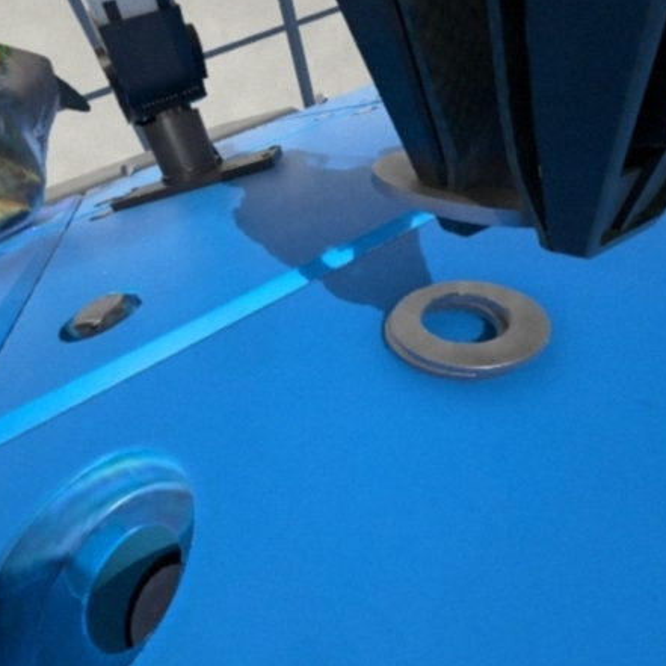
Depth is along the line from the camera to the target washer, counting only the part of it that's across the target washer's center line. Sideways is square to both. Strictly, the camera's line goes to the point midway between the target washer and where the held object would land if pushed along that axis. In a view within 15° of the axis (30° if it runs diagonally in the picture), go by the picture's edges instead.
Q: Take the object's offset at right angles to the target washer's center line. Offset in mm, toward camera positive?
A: 8 mm
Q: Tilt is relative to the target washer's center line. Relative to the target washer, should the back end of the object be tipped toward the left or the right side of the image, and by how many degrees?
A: Toward the left side, 16.6 degrees
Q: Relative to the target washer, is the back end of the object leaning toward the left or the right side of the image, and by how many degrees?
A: Toward the right side, 16.6 degrees
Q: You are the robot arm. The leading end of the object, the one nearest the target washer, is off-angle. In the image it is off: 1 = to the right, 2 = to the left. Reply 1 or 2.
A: 2
